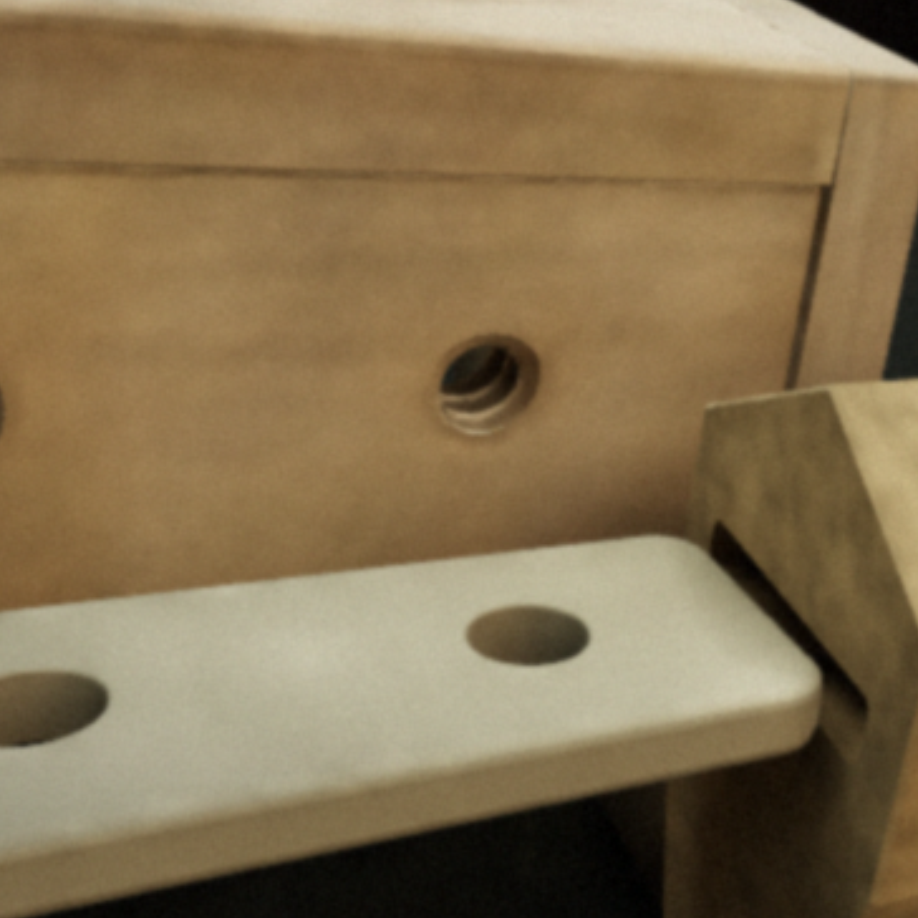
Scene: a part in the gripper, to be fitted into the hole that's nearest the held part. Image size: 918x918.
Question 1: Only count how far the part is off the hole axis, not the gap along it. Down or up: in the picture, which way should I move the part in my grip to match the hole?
down
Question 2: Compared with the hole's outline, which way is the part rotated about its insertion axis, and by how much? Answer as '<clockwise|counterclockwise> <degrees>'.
counterclockwise 5
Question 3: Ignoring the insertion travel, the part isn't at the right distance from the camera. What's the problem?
It's too far from the camera.
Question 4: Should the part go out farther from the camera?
No
